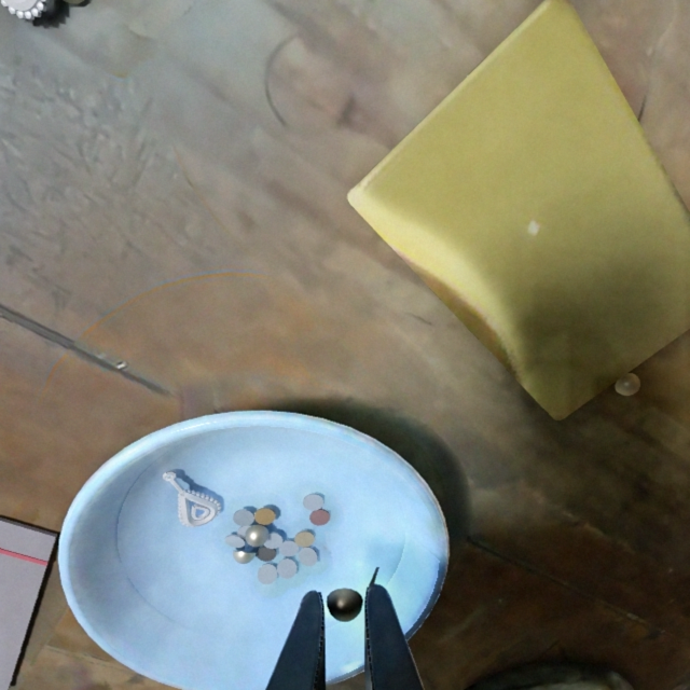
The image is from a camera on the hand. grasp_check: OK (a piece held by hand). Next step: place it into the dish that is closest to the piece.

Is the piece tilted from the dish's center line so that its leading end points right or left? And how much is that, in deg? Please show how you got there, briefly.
Leading end at (344, 600)
10 mm back along its center line: (344, 649)
If it were straight, that would be at (349, 648)
The difference has a component of 4.7 px left
At about 5.09 px/mm, that's 4.7 / 5.09 = 0.9 mm
Its back end leans asin(0.9 / 10) = 5° that way, so its leading end points right
Final answer: 5 degrees right

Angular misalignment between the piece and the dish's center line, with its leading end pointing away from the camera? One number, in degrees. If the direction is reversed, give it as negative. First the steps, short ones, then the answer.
If it were straight, the piece would be seen about 54° from end-on
It's seen about 55° from end-on
Its back end leans 55 - 54 = 1° farther from the camera, so its leading end points closer to the camera
Final answer: -1

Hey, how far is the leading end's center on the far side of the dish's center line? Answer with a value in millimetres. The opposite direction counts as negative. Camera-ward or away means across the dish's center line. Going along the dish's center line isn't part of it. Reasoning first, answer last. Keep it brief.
Leading end at (344, 600), dish at (262, 580)
Gap along the axis ≈ 9.4 mm
Pushed straight in, it lands at (341, 563)
Its miss has a component of 14.3 px closer to the camera
Scale that way ≈ 3.05 px/mm
Offset = 14.3 / 3.05 = 4.7 mm
Final answer: -4.7

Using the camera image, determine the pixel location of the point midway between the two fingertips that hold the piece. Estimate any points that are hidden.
(345, 607)

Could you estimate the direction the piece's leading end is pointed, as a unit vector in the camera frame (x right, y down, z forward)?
[0.01, -0.40, 0.92]

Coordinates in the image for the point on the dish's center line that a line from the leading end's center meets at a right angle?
(258, 619)

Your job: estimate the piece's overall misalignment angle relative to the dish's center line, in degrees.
6

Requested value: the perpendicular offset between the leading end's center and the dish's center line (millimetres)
19.2
